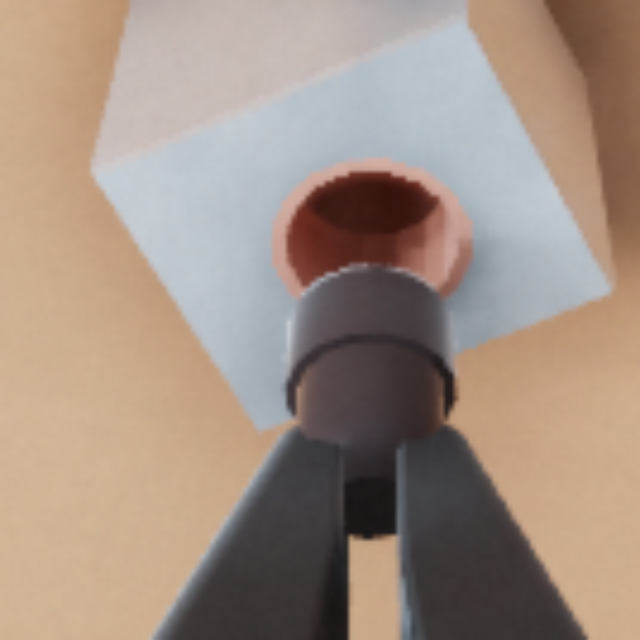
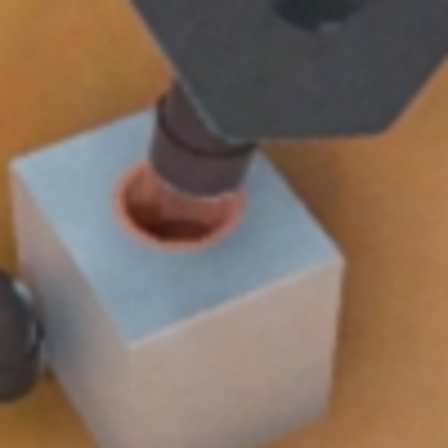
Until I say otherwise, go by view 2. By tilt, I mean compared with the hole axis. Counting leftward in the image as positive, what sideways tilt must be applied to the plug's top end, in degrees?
10°
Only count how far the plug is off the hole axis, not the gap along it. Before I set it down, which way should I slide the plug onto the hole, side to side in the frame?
Left
